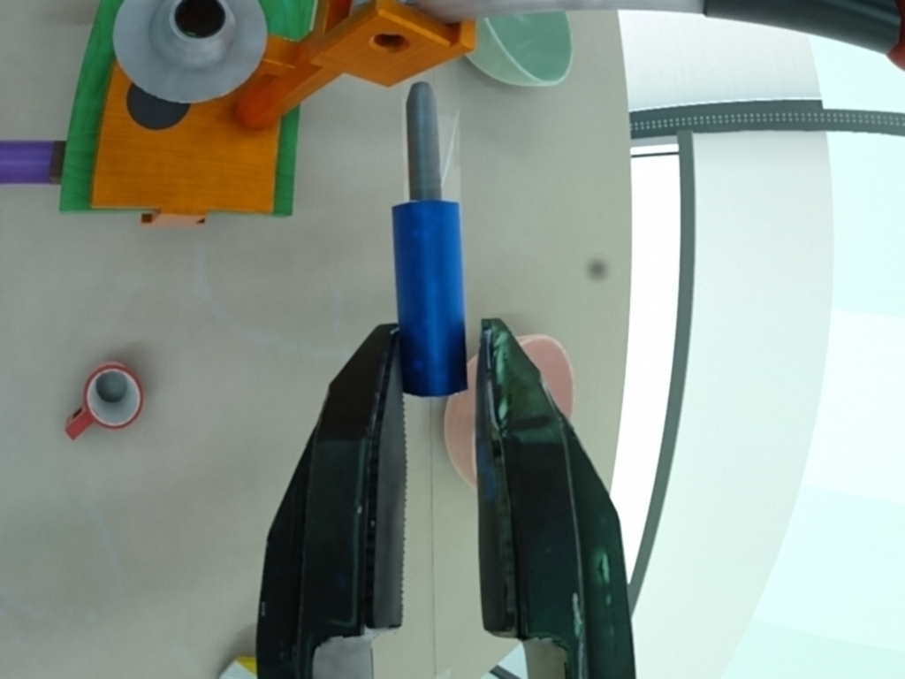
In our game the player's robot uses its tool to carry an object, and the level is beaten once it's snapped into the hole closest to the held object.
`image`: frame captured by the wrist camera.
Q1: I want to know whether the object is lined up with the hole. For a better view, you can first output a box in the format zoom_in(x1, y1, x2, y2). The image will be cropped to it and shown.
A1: zoom_in(280, 0, 530, 250)
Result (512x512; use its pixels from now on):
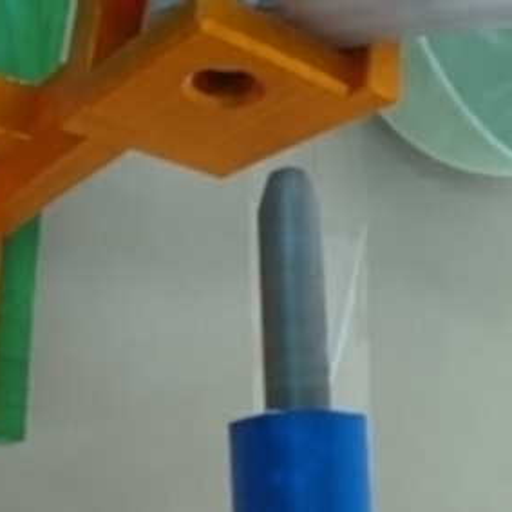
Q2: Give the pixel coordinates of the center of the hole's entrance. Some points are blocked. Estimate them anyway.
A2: [224, 87]
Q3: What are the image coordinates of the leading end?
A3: [287, 173]
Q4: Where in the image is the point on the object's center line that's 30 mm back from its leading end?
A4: [301, 483]
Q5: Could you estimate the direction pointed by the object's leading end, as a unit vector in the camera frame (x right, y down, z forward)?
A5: [-0.05, -0.99, -0.15]
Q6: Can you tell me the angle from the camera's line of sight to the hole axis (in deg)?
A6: 60°
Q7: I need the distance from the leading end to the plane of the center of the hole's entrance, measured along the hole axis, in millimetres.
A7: 10.1 mm
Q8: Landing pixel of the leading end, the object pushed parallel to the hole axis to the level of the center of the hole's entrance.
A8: [293, 84]
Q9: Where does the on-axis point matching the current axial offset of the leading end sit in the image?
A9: [216, 176]
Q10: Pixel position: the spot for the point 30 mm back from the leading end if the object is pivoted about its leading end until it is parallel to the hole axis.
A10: [272, 483]
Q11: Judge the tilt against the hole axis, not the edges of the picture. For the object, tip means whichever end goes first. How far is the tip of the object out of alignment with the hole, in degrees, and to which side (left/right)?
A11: 5 degrees, left
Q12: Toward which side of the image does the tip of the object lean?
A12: Left
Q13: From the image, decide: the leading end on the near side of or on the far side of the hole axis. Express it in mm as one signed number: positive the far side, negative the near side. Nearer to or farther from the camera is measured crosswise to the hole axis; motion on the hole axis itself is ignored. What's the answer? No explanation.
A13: -1.5
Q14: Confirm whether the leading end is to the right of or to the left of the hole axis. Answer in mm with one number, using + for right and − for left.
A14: 6.7
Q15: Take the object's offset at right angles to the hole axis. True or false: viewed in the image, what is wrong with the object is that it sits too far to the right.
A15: True
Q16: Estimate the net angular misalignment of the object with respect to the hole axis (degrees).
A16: 5°
